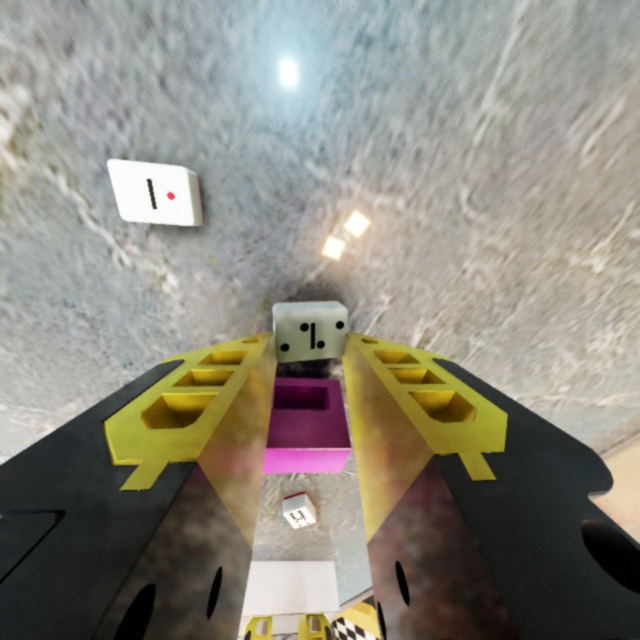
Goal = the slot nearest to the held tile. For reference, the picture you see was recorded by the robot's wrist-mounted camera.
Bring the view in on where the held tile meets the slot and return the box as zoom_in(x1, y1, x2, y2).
zoom_in(220, 280, 420, 480)
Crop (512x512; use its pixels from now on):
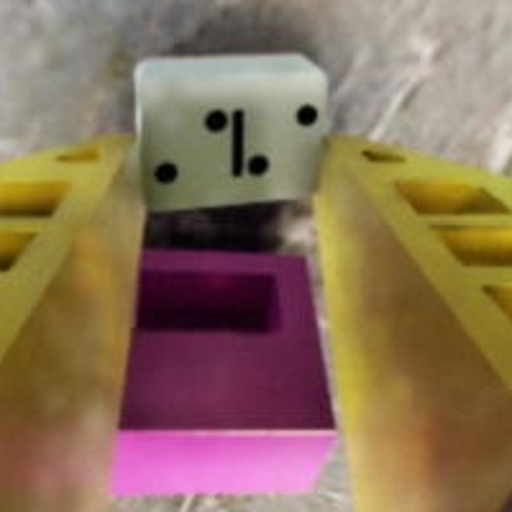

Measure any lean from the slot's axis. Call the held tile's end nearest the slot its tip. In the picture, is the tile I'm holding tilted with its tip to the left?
No

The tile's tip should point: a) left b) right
a

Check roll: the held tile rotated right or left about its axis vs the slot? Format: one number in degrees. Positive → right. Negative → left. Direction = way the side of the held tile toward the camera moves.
8

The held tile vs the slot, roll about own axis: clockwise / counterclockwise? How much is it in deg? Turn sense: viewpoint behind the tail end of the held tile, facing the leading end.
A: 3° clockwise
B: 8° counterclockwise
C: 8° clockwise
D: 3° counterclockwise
B

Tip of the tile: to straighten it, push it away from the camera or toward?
Away

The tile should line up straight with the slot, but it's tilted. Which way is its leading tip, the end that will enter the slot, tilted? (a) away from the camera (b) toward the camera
b

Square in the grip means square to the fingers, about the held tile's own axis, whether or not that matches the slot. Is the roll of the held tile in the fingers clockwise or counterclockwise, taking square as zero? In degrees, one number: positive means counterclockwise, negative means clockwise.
11

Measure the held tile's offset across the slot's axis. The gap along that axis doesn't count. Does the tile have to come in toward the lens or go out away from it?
out

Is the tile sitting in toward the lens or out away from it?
in
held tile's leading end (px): [228, 188]
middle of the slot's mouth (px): [208, 300]
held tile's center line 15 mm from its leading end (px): [229, 104]
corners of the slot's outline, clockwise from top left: [138, 269], [276, 274], [282, 332], [131, 329]
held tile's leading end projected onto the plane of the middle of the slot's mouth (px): [209, 307]
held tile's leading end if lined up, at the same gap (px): [227, 181]
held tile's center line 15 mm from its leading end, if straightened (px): [239, 118]
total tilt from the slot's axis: 18°
